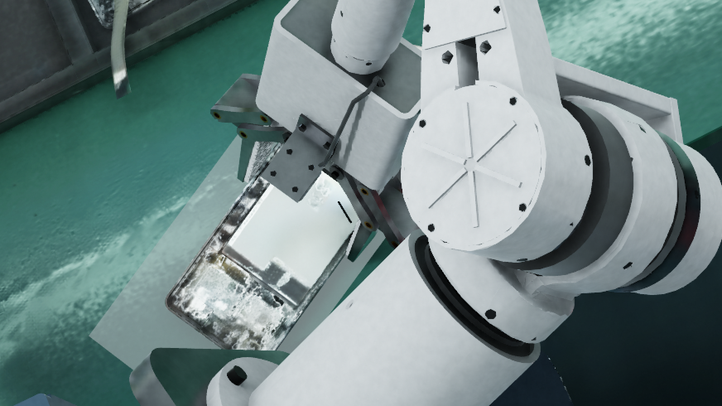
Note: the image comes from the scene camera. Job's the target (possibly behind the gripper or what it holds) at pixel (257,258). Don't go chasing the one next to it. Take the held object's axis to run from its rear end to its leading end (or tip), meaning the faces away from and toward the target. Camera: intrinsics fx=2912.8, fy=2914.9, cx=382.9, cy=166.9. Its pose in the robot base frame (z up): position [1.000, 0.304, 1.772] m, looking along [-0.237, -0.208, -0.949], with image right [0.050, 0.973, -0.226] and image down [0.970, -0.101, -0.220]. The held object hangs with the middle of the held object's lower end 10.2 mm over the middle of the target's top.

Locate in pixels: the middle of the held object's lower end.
(282, 239)

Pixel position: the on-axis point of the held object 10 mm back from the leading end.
(280, 238)

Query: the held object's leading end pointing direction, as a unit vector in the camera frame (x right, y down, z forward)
[0.08, 0.14, 0.99]

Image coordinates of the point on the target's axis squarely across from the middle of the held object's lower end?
(253, 254)

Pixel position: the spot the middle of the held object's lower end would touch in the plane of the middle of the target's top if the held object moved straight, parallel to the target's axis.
(286, 243)

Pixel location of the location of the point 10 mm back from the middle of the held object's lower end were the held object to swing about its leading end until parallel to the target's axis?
(278, 236)

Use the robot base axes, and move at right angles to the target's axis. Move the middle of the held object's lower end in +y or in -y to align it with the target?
-y

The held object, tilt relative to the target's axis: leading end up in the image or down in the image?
up

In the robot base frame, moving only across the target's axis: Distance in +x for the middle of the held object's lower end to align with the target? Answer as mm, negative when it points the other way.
+7.8

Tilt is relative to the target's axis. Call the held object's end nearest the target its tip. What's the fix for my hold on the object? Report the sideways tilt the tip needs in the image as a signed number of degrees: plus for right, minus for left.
8°

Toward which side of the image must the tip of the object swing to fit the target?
Right

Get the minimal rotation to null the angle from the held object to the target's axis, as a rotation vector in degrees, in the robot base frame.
[8, -6, 0]

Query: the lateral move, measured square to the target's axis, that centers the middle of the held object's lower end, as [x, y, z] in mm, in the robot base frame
[7.8, -19.7, 0.0]

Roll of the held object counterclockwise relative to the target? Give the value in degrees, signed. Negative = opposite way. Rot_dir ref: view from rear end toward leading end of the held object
+1

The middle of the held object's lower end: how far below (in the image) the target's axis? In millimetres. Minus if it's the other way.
-8.7

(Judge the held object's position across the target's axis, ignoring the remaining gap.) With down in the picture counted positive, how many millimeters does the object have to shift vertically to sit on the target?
8.7 mm

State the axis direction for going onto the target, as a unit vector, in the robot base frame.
[0.00, 0.00, -1.00]

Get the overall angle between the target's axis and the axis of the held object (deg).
10°
